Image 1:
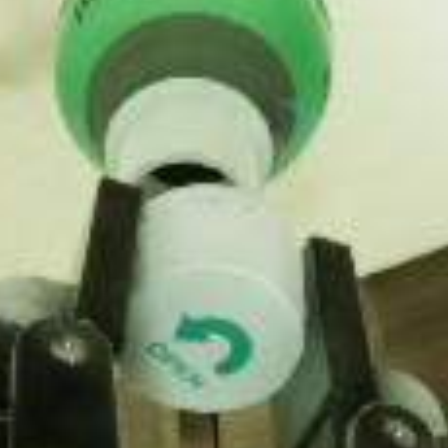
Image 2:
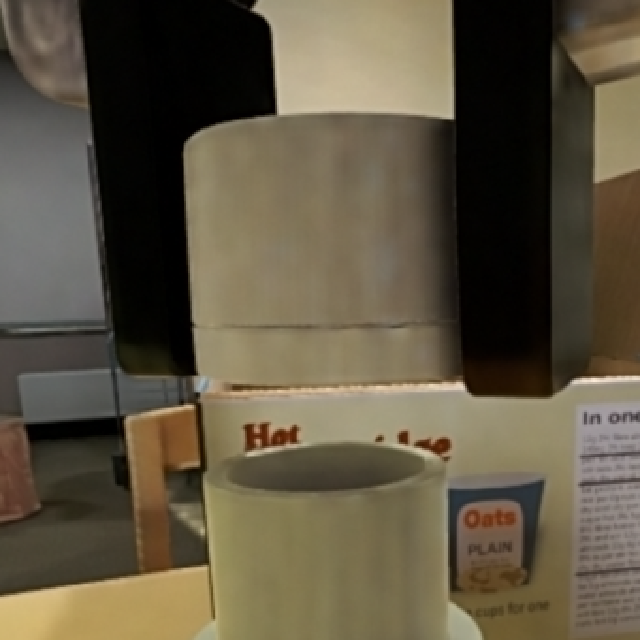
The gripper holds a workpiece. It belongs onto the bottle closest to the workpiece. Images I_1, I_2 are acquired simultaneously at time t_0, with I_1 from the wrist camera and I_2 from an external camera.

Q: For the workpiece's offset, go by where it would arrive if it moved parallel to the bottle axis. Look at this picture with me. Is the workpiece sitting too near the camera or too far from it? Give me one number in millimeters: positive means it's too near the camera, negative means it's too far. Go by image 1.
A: -2 mm
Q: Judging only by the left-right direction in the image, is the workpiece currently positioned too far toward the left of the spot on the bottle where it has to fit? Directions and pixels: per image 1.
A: No
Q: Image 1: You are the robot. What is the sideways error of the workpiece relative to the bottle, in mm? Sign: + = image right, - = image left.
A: +4 mm
